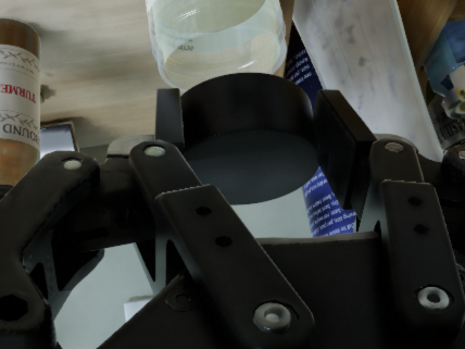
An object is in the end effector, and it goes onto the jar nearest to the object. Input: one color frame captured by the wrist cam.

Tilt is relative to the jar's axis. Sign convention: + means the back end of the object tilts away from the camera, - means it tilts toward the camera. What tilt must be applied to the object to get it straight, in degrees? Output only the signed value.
+11.4
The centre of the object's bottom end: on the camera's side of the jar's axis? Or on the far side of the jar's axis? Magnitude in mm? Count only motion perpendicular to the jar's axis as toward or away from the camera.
11.8 mm to the far side
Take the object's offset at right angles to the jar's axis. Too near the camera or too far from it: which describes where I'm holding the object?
Too far from it.
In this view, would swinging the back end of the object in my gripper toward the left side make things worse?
Yes
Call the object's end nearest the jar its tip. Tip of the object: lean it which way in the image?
Left
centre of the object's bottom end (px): (240, 118)
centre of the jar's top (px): (223, 63)
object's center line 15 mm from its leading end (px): (244, 156)
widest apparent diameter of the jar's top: 131 px
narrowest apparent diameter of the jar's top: 67 px
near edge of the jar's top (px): (216, 27)
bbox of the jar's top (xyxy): [158, 25, 288, 94]
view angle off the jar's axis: 59.9°
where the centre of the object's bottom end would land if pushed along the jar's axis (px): (232, 79)
